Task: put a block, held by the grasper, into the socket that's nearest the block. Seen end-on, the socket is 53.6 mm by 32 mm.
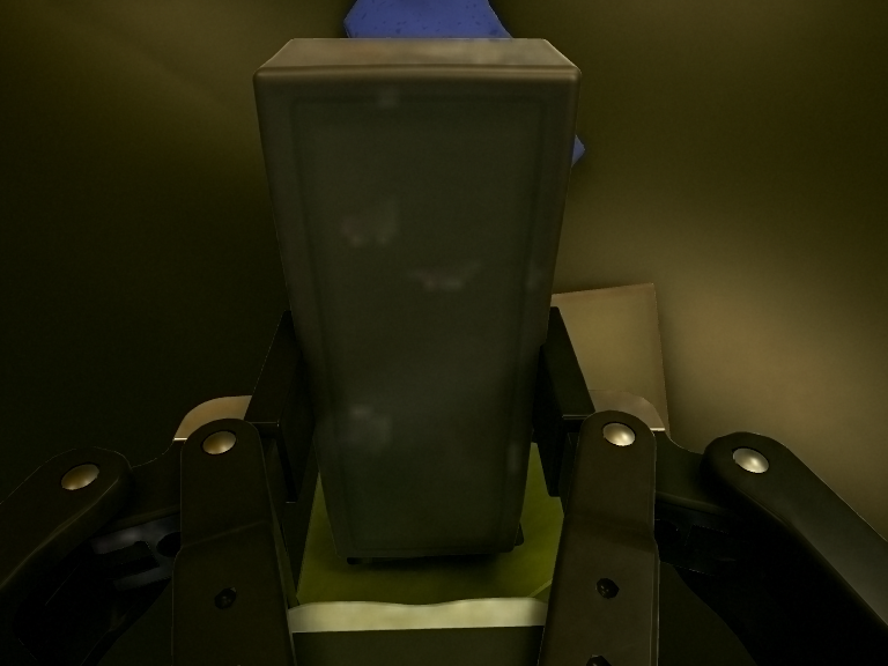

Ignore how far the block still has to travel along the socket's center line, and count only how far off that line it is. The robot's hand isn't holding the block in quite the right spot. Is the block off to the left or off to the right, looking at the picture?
It's off to the left.

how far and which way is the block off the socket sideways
2.7 mm left

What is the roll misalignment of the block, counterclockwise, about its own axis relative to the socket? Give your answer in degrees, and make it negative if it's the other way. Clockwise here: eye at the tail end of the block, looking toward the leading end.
-1

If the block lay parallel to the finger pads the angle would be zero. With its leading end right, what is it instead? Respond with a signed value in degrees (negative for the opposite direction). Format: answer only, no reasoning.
-1

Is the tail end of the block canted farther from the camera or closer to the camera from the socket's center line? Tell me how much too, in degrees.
4° closer

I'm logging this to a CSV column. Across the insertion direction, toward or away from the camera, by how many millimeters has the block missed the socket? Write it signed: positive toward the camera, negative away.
7.6

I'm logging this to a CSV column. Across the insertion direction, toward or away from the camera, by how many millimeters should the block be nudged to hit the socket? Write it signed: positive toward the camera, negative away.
-7.6

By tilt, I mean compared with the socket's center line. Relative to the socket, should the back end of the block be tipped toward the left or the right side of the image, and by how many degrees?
Toward the left side, 7 degrees
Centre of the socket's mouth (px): x=433, y=511
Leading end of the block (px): x=425, y=514
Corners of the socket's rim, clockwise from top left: x=355, y=483, x=509, y=465, x=525, y=545, x=346, y=565
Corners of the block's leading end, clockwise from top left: x=347, y=477, x=501, y=474, x=514, y=556, x=336, y=561
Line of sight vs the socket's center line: 40°
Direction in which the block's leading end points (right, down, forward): [-0.01, 0.81, 0.59]
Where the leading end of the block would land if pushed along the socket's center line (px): x=429, y=533
